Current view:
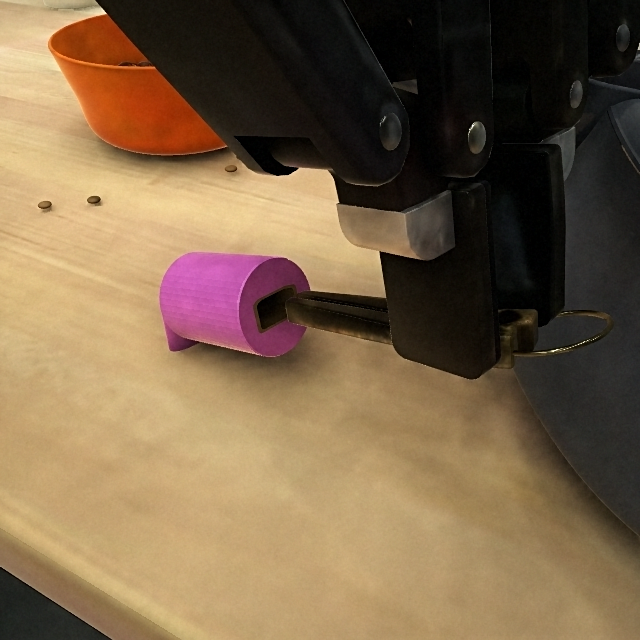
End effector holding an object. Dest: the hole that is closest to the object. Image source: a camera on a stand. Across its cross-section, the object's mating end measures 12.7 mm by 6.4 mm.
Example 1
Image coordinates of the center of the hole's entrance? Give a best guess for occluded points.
[277, 307]

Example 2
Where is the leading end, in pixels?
[294, 305]

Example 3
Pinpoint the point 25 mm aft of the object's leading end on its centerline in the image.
[367, 316]

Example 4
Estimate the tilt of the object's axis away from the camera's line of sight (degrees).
46

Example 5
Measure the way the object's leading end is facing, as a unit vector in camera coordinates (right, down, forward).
[-0.73, -0.12, 0.67]

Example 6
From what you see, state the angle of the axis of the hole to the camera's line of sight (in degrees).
44

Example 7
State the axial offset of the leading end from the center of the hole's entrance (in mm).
8.9

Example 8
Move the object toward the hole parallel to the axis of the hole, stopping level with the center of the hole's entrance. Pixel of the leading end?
[272, 302]

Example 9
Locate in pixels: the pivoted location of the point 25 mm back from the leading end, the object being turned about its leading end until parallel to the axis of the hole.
[367, 315]

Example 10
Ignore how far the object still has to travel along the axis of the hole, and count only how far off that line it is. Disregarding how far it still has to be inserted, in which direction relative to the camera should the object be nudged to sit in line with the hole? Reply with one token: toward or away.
away

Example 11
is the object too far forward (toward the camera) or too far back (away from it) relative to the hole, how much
too far forward, 2.1 mm

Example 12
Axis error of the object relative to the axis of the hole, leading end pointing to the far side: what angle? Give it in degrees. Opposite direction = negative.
0
